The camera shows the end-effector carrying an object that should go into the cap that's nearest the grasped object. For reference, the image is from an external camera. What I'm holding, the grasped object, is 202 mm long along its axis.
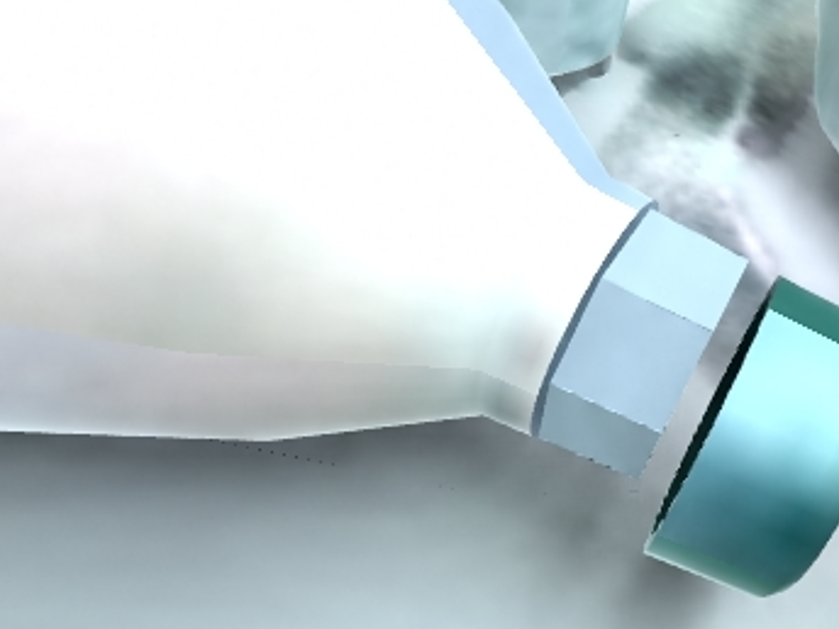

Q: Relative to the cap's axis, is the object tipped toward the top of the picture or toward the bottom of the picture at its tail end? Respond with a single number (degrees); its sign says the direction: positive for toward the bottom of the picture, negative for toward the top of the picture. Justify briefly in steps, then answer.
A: Leading end at (696, 364)
50 mm back along its center line: (231, 142)
If it were straight, that would be at (231, 144)
The difference has a component of 1.6 px toward the top of the picture
At about 10.13 px/mm, that's 1.6 / 10.13 = 0.2 mm
Its tail end leans asin(0.2 / 50) = 0° that way
So: 0
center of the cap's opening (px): (712, 409)
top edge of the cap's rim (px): (770, 290)
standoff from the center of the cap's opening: 3.8 mm
